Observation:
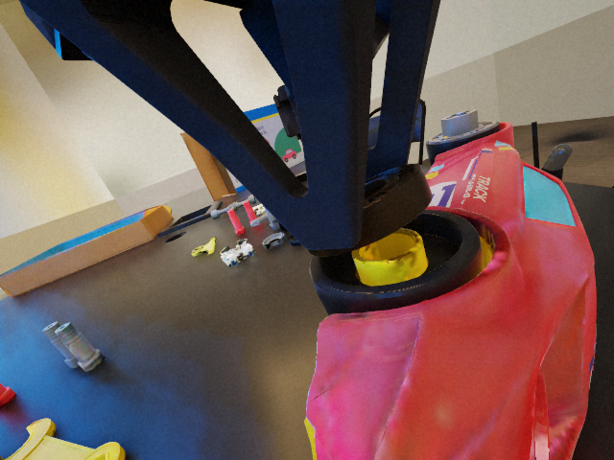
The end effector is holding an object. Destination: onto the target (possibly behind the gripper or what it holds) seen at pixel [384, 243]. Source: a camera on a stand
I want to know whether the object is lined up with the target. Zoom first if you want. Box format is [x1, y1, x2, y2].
[250, 120, 460, 330]
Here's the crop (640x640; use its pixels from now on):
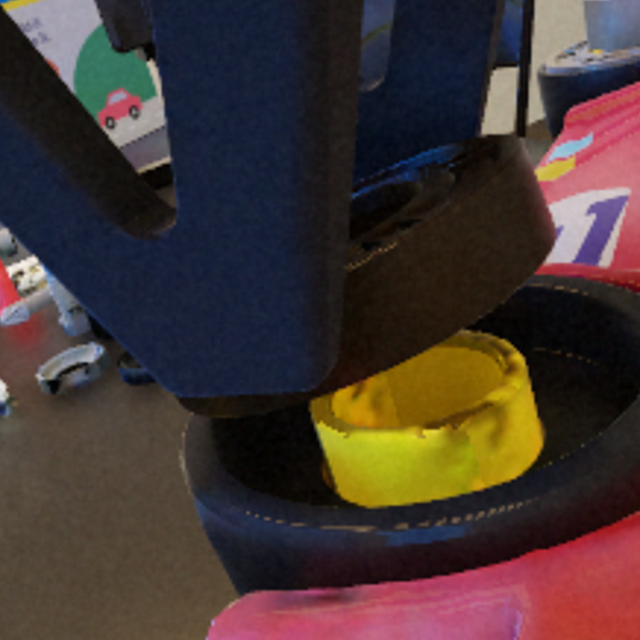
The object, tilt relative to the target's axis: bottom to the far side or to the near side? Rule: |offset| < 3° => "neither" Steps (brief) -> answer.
If it were straight, the object would be seen about 68° from end-on
It's seen about 74° from end-on
Its tail end leans 74 - 68 = 6° to the far side, so its bottom points to the near side
=> Near side
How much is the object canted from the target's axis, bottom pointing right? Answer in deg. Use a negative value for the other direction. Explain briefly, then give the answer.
Bottom at (352, 309)
10 mm back along its center line: (307, 219)
If it were straight, that would be at (324, 214)
The difference has a component of 18.1 px left
At about 10.85 px/mm, that's 18.1 / 10.85 = 1.7 mm
Its tail end leans asin(1.7 / 10) = 10° that way, so its bottom points right
=> 10
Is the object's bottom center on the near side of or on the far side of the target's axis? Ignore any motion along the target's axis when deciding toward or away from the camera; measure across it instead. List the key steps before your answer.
Bottom at (352, 309), target at (411, 378)
Gap along the axis ≈ 6.8 mm
Pushed straight on, it lands at (370, 369)
Its miss has a component of 19.2 px to the far side
Scale that way ≈ 4.7 px/mm
Offset = 19.2 / 4.7 = 4.1 mm
=> Far side
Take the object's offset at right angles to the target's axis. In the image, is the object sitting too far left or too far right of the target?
Left
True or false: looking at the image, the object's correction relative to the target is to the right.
True
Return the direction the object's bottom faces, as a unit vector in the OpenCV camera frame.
[0.48, 0.85, 0.20]
